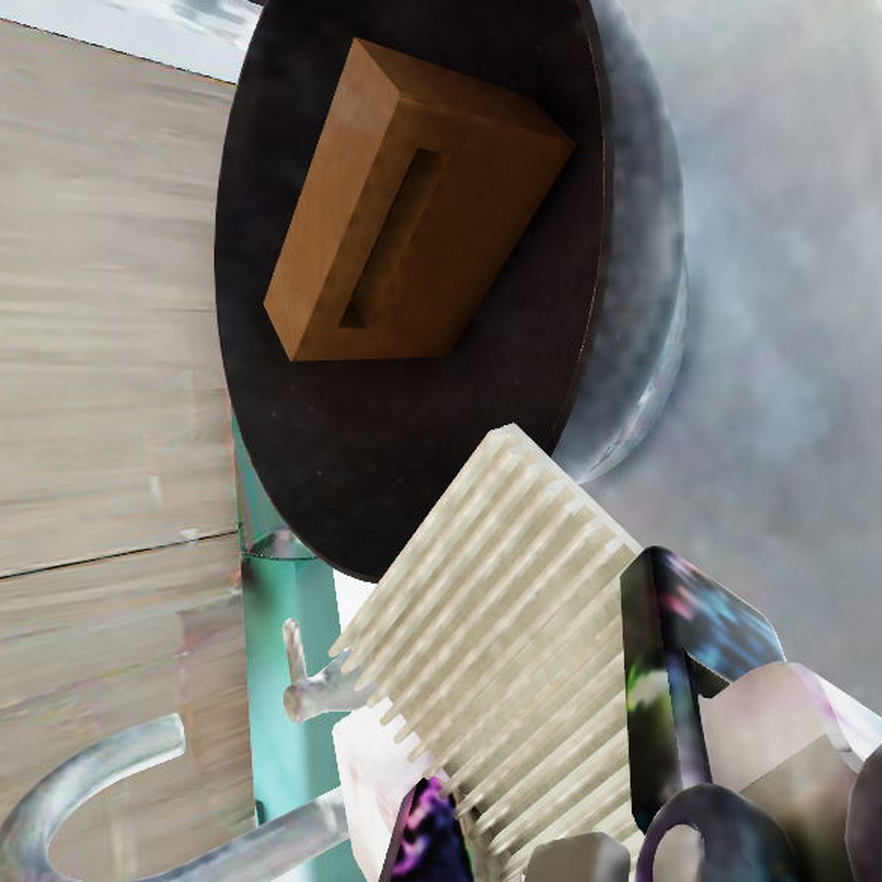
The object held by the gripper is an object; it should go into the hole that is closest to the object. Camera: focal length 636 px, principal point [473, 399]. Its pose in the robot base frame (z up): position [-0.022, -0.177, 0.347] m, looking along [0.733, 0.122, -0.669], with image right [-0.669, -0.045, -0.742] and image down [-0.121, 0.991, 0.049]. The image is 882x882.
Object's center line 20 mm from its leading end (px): [492, 639]
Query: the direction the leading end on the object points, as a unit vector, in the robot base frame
[0.78, -0.58, 0.24]
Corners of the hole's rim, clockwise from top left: [417, 147], [451, 155], [367, 328], [337, 328]
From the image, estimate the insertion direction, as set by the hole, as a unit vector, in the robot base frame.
[0.75, -0.66, 0.00]
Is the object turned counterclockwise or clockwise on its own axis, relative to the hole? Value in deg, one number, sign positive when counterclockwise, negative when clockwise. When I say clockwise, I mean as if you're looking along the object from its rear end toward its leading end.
-10
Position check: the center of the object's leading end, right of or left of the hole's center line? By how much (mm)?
27 mm left
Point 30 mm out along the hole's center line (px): [438, 324]
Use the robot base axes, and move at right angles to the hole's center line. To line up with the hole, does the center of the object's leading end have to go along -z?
Yes
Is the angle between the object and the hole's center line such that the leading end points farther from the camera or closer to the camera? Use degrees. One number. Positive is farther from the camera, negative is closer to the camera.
-7
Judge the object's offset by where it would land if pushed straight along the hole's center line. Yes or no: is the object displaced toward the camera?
Yes
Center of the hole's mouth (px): [389, 248]
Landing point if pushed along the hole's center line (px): [255, 234]
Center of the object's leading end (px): [412, 547]
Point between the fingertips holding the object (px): [568, 692]
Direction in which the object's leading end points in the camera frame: [-0.67, -0.66, 0.34]
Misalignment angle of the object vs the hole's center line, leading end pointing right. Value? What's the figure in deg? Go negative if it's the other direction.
-13
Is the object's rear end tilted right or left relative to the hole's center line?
Right
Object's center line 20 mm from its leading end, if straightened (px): [467, 656]
